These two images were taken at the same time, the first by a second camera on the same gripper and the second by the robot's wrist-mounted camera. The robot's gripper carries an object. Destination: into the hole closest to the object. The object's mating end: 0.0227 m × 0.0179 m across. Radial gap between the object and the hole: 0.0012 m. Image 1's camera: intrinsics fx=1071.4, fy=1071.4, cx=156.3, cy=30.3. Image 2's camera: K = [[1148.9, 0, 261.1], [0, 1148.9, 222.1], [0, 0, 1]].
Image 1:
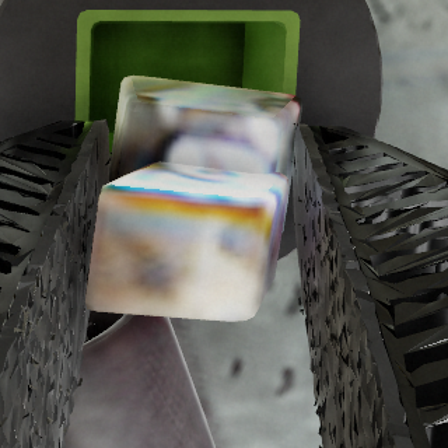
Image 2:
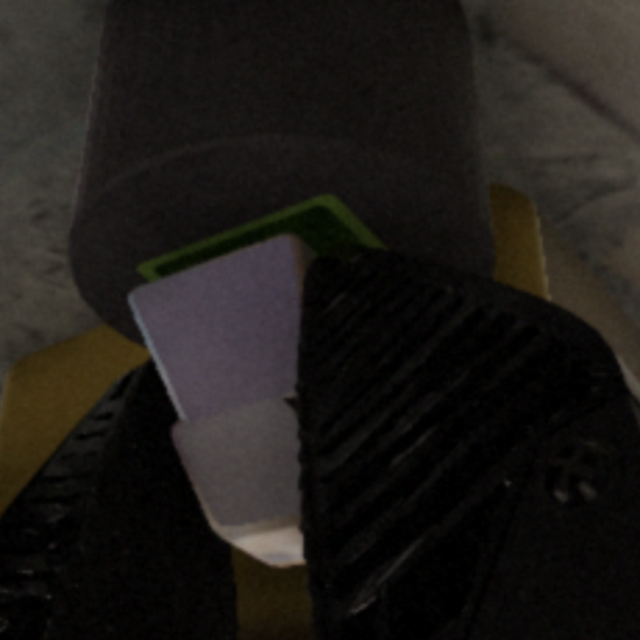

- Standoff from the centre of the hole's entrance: 0.005 m
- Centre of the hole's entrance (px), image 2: [280, 277]
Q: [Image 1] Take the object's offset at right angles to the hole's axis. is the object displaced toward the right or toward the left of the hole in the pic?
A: toward the right
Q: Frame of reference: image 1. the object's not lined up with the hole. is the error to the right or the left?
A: to the right
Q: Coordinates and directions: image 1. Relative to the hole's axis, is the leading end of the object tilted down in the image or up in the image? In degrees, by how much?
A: 4.6° down
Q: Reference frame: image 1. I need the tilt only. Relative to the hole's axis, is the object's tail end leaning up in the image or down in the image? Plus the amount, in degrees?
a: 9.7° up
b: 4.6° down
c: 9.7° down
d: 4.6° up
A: d
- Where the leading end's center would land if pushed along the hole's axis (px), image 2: [246, 257]
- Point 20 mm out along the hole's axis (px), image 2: [277, 424]
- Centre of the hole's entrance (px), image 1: [187, 99]
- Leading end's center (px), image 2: [245, 291]
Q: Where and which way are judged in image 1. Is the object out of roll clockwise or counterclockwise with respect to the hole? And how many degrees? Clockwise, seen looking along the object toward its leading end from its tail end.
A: 6.5° clockwise
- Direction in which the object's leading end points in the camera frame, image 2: [-0.09, -0.81, 0.58]
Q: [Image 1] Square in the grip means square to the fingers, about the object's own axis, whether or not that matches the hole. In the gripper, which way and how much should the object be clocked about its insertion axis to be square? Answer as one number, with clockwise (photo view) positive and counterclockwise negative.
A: -7.2°
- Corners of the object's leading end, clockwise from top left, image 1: [122, 72], [300, 94], [279, 233], [103, 214]
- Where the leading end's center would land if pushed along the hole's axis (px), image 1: [193, 142]
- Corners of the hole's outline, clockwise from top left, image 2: [150, 268], [323, 203], [408, 286], [243, 339]
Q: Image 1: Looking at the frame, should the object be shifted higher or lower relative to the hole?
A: Higher
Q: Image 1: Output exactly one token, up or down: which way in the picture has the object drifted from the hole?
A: down
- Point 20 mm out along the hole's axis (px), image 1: [224, 146]
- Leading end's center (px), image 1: [202, 154]
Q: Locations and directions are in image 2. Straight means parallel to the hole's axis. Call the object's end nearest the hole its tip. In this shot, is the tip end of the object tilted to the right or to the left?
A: It's tilted to the left.
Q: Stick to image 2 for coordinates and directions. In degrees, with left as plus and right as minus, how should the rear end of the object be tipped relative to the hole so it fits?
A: +6.7°
